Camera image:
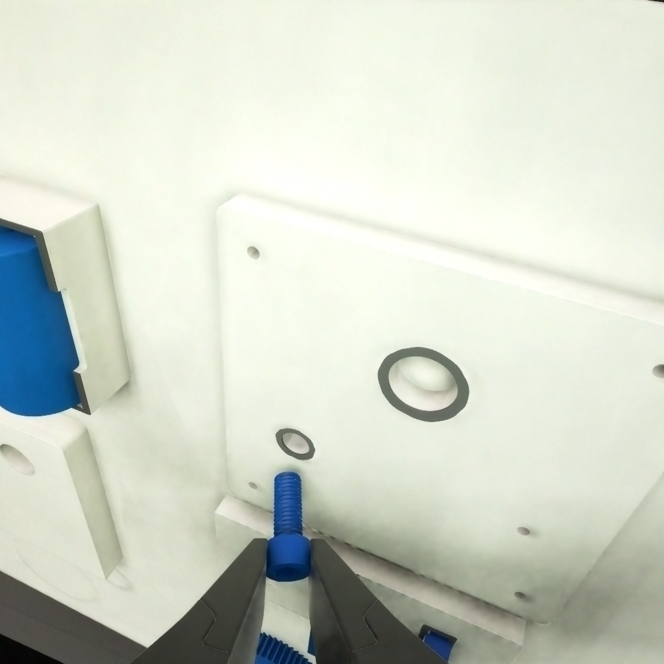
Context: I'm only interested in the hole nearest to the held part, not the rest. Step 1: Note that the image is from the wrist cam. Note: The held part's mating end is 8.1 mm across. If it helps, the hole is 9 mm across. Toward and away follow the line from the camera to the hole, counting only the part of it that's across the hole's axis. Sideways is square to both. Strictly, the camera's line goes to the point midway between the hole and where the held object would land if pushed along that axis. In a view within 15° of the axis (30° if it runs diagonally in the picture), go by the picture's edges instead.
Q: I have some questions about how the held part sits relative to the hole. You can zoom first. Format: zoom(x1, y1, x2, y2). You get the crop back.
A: zoom(160, 390, 370, 600)
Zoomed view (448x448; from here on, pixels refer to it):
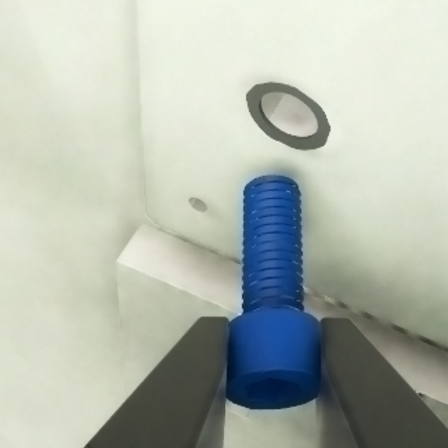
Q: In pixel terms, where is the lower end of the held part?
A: (272, 190)
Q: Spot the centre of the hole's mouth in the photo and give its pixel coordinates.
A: (288, 116)
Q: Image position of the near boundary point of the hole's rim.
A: (298, 98)
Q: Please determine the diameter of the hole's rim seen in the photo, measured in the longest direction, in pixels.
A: 65 px
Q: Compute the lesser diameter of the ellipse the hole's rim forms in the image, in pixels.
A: 40 px
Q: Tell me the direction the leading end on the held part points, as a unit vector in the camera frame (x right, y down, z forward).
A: [-0.07, -0.70, 0.71]
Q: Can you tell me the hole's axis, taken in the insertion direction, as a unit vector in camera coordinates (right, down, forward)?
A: [0.37, -0.54, 0.76]
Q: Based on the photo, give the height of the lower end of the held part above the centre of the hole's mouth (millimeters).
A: 5 mm
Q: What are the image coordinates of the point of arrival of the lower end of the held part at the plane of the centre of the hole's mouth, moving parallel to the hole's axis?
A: (288, 162)
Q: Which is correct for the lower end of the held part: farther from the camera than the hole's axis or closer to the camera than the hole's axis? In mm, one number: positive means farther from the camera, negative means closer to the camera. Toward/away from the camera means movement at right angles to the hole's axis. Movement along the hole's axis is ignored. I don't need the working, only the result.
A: 9
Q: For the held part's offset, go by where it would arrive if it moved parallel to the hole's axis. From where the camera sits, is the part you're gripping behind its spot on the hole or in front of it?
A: Behind
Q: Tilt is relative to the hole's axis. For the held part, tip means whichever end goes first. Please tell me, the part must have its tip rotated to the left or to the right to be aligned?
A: To the right.
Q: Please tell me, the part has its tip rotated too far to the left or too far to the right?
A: Too far to the left.
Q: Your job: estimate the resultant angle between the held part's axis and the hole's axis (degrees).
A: 27.1°
